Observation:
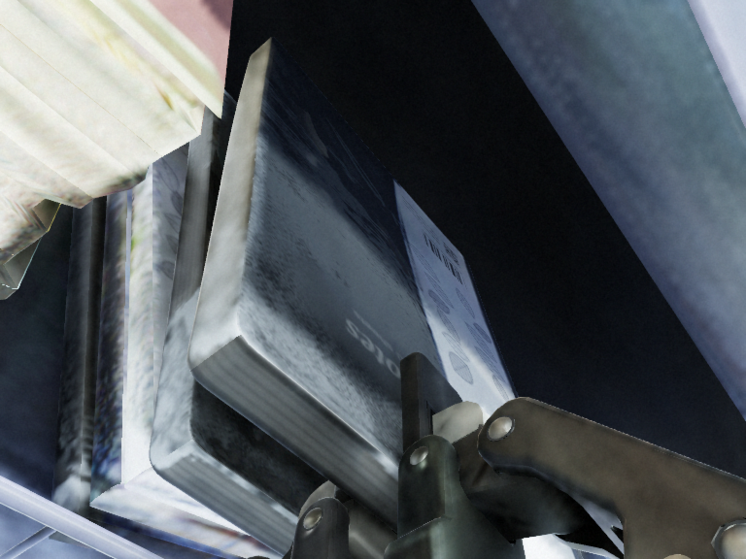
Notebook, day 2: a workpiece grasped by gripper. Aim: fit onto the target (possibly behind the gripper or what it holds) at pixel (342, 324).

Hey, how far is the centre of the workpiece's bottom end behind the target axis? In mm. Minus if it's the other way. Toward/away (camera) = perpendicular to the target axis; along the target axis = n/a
-24
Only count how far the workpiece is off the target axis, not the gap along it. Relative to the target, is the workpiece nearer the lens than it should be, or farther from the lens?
Nearer
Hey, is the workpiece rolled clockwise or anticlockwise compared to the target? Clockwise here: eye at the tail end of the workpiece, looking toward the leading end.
clockwise
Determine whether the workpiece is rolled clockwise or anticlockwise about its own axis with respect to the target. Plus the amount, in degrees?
clockwise, 6°
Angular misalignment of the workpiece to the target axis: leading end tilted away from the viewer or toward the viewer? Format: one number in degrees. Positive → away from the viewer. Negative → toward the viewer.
0
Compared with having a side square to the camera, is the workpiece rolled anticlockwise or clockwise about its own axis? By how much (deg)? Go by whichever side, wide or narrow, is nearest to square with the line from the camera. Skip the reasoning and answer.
anticlockwise, 31°
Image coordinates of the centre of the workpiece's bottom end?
(378, 302)
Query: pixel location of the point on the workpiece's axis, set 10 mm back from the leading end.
(401, 286)
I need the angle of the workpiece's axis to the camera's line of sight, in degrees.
74°
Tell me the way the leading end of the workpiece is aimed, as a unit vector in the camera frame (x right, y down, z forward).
[-0.79, 0.56, 0.27]
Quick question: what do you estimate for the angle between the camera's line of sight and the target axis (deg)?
70°
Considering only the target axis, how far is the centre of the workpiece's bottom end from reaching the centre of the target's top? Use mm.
24 mm
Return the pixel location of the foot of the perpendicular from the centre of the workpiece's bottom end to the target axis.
(391, 290)
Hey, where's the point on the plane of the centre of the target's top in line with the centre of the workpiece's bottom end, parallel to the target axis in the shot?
(324, 339)
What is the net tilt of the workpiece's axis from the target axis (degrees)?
0°
